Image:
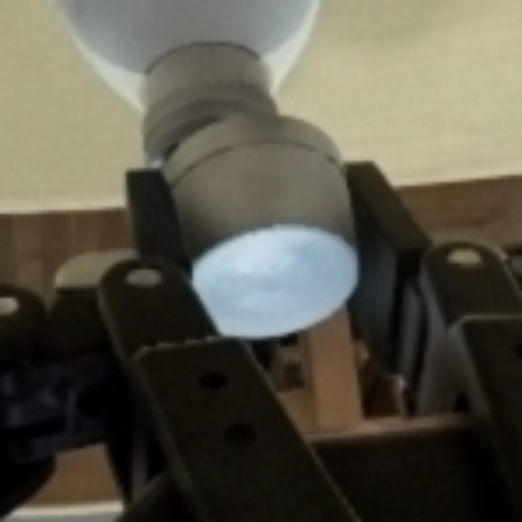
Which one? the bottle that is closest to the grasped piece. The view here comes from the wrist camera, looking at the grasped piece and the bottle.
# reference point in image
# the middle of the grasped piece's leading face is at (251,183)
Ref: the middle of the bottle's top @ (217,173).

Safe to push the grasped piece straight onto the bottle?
No. Tilt the grasped piece's tail end 8° away from the viewer, pivoting on its leading end. Shift the grasped piece 5.8 mm to the left and 6.5 mm away from the viewer. Then slide it straight on.

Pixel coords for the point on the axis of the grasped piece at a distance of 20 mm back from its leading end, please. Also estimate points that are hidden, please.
(268,271)

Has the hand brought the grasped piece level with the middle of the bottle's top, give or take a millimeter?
No

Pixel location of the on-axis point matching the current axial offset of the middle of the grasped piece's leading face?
(221,208)

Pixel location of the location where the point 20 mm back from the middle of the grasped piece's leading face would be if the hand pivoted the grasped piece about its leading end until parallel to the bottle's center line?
(266,281)

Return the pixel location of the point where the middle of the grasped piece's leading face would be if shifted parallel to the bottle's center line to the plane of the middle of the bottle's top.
(245,147)
